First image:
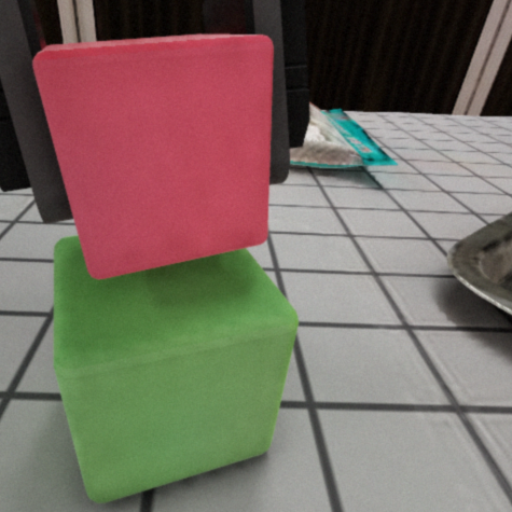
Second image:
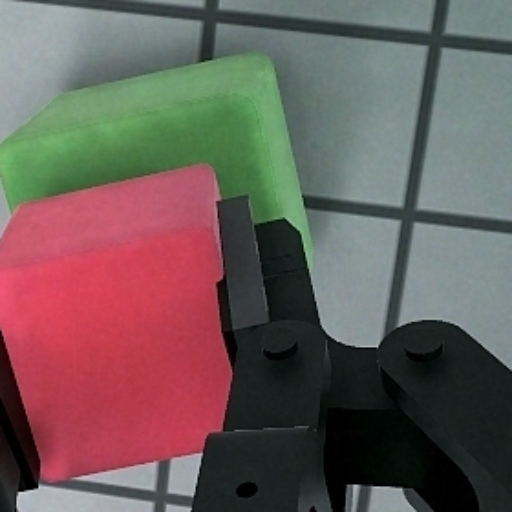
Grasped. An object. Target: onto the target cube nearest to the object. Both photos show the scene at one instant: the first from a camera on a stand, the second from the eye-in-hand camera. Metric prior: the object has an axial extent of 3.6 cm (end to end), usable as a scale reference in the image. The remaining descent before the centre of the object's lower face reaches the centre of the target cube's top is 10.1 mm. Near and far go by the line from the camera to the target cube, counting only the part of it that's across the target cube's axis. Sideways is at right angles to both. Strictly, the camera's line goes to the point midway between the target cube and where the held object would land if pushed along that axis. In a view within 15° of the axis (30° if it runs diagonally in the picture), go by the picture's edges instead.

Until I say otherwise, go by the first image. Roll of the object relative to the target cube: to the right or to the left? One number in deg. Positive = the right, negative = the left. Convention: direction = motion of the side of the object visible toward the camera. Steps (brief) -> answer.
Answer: Across its leading end, its midline runs from (86, 240) to (237, 211)
Matched to the target cube, that would run from (86, 240) to (236, 211)
So it's rolled about 0°
=> 0

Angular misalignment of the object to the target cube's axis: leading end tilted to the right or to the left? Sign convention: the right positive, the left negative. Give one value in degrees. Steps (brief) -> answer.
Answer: Leading end at (165, 225)
30 mm back along its center line: (146, 80)
If it were straight, that would be at (161, 80)
The difference has a component of 15.8 px to the left
At about 5.46 px/mm, that's 15.8 / 5.46 = 2.9 mm
Its rear end leans asin(2.9 / 30) = 6° that way, so its leading end points to the right
=> +6

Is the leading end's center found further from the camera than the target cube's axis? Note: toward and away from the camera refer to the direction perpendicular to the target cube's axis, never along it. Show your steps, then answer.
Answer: The first image: leading end at (165, 225), target cube at (163, 268)
The second image: leading end at (137, 276), target cube at (149, 246)
Let g be the gap along the axis, d the offset away from the first image's camera, and s the offset to the right in the first image
s ≈ 0.7 mm
In the first image it looks 9.8 mm out along the axis: 0.83 g + 0.56 d = 9.8
In the second image it looks 5.8 mm out along the axis: 0.33 g + 0.84 d + 0.43 s = 5.8
Solving: g = 10.1 mm, d = 2.6 mm
=> yes
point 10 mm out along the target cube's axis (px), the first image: (162, 231)
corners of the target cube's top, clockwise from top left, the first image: (55, 234), (223, 216), (301, 313), (56, 361)
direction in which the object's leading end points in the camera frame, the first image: [0.06, 0.84, 0.54]
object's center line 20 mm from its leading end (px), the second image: (129, 319)
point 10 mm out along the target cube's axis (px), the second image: (140, 263)
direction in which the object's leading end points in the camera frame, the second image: [0.03, -0.32, 0.95]
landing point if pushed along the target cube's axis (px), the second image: (145, 259)
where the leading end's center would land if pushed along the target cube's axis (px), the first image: (165, 262)
